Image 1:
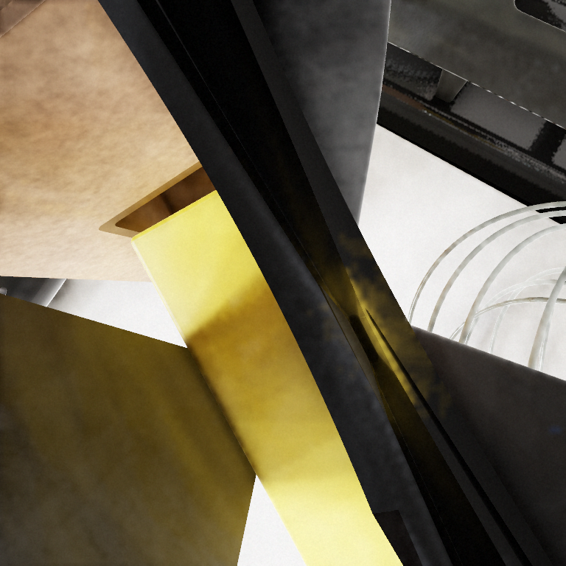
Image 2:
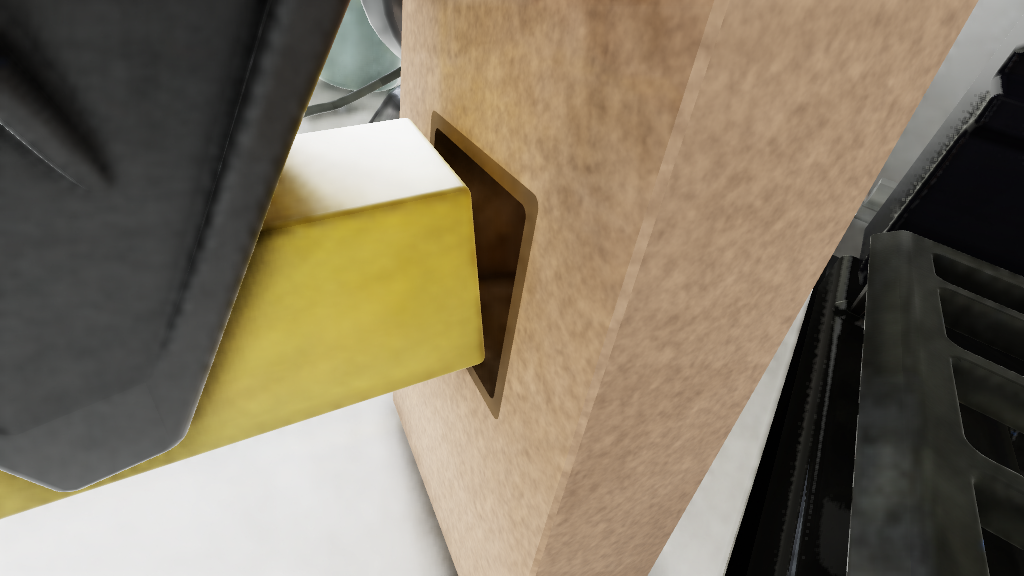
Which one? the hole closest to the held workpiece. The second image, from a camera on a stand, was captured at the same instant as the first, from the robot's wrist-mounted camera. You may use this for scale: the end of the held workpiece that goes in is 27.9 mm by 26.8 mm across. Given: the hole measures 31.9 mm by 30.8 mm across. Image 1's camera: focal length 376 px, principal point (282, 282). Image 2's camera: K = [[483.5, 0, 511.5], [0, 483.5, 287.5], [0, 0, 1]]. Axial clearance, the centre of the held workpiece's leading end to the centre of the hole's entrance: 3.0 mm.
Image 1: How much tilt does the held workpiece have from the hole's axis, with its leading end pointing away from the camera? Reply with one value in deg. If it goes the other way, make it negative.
-11
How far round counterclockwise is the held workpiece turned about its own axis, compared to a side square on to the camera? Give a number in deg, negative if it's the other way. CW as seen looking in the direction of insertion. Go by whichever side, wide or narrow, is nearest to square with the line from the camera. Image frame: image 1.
15
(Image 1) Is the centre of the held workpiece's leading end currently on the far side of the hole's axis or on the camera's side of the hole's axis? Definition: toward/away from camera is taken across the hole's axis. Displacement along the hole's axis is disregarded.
camera's side
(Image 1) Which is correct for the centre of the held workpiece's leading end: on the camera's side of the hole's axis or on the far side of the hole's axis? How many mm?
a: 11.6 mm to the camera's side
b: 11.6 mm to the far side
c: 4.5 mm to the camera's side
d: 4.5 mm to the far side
c
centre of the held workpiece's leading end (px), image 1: (213, 206)
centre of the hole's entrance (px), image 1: (212, 200)
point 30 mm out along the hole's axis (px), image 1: (274, 320)
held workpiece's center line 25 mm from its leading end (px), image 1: (267, 311)
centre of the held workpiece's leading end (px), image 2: (448, 235)
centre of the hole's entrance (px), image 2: (462, 257)
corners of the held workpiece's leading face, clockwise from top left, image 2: (410, 114), (473, 187), (487, 364), (433, 263)
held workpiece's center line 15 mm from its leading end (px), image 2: (341, 260)
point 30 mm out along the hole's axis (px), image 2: (240, 281)
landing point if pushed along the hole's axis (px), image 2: (467, 234)
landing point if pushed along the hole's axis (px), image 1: (207, 194)
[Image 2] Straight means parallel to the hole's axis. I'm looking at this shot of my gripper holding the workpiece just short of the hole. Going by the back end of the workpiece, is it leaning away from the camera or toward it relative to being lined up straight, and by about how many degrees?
Away from the camera, 8°
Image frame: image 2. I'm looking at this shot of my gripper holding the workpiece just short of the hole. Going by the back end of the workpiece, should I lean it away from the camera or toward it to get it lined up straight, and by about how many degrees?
Toward the camera, 8°
